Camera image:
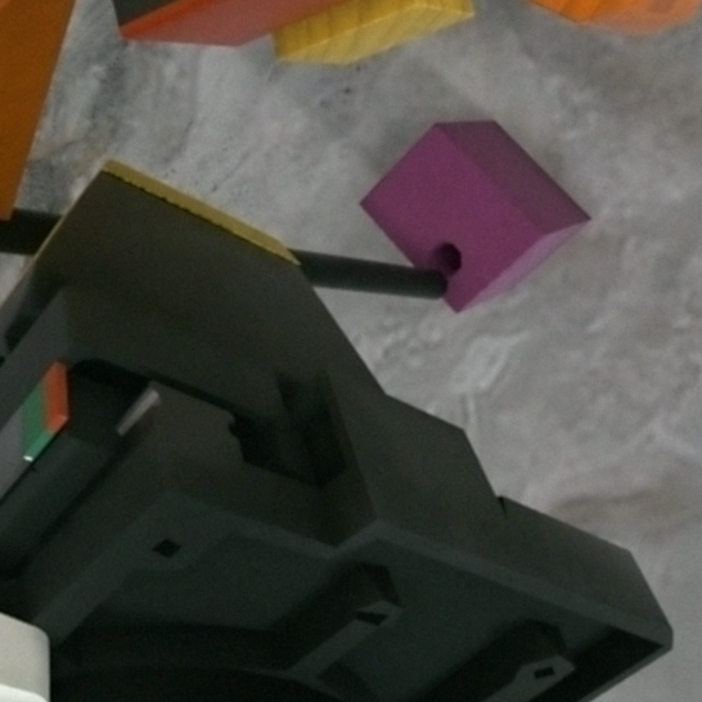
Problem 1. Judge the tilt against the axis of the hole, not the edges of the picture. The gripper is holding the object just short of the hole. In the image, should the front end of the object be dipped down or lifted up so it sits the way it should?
up

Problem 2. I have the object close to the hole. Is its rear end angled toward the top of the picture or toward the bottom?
Top

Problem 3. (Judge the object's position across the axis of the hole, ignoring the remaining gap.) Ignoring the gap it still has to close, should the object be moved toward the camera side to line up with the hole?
Yes

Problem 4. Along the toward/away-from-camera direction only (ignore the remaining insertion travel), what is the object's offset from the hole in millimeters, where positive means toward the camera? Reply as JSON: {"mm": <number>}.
{"mm": -4}

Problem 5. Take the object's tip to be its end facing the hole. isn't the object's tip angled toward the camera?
yes

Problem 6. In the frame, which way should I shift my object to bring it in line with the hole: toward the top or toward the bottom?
top

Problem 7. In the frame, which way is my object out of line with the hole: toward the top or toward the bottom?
bottom
